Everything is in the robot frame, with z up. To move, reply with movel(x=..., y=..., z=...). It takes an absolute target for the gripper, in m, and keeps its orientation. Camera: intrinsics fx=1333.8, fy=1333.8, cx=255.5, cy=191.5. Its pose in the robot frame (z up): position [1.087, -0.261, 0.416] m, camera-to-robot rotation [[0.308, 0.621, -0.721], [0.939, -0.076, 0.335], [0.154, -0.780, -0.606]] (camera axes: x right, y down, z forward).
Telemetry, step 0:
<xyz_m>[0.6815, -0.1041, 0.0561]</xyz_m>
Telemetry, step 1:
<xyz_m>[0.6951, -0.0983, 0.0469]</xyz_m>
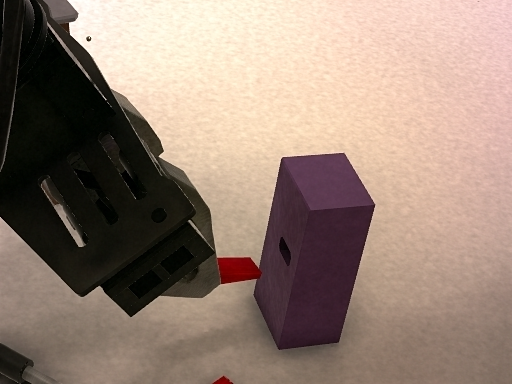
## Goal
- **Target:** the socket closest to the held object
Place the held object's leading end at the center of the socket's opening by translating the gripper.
movel(x=0.6943, y=-0.0859, z=0.0542)
